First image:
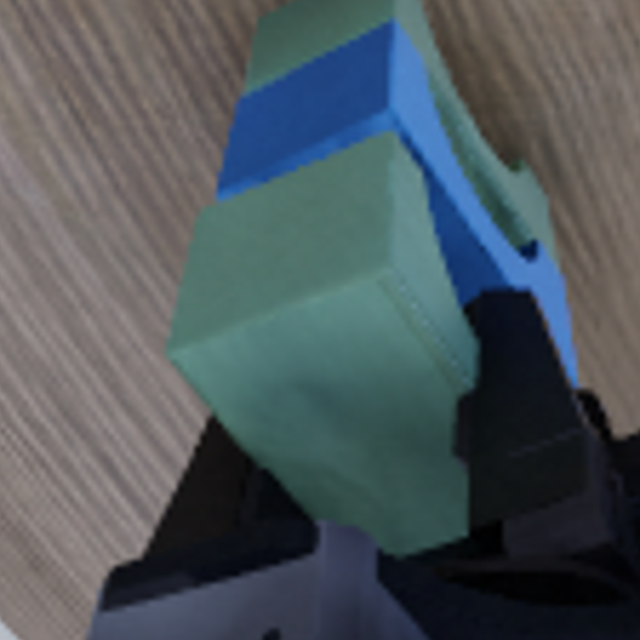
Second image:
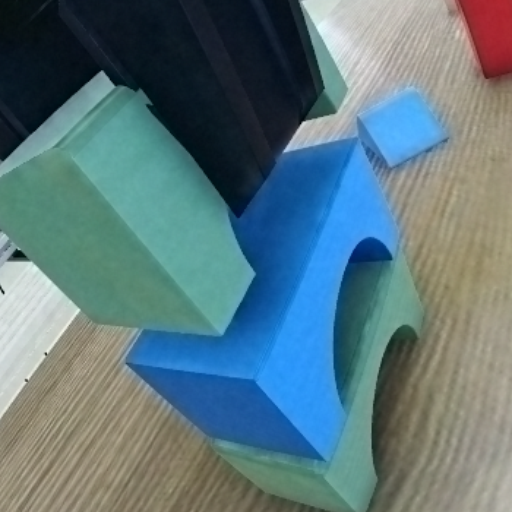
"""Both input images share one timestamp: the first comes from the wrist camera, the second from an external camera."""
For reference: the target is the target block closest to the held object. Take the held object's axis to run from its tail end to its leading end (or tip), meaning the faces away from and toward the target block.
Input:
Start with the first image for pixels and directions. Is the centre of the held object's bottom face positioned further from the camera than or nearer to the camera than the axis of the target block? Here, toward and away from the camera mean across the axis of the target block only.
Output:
nearer
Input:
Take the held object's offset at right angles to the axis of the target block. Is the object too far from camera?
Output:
No
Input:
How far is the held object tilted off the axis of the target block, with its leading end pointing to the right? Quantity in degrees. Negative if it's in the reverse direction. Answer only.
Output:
0
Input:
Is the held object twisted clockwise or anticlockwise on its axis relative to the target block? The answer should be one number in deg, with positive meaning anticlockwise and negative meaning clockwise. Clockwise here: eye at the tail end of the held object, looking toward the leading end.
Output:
-2
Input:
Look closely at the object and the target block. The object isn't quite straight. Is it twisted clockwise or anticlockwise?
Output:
clockwise
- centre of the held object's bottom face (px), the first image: x=400, y=326
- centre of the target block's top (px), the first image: x=405, y=300
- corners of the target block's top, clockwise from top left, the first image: x=208, y=195, x=392, y=106, x=583, y=389, x=415, y=458
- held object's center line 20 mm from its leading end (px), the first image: x=398, y=423
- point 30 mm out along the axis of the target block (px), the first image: x=403, y=441
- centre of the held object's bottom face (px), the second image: x=234, y=194
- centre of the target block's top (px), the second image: x=251, y=236
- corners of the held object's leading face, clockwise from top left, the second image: x=239, y=120, x=350, y=89, x=223, y=338, x=94, y=326
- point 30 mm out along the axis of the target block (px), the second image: x=158, y=103
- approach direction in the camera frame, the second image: [0.53, 0.67, 0.52]
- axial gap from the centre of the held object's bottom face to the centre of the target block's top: 8.6 mm
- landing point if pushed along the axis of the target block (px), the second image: x=257, y=228
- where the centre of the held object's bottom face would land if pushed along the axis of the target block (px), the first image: x=401, y=289
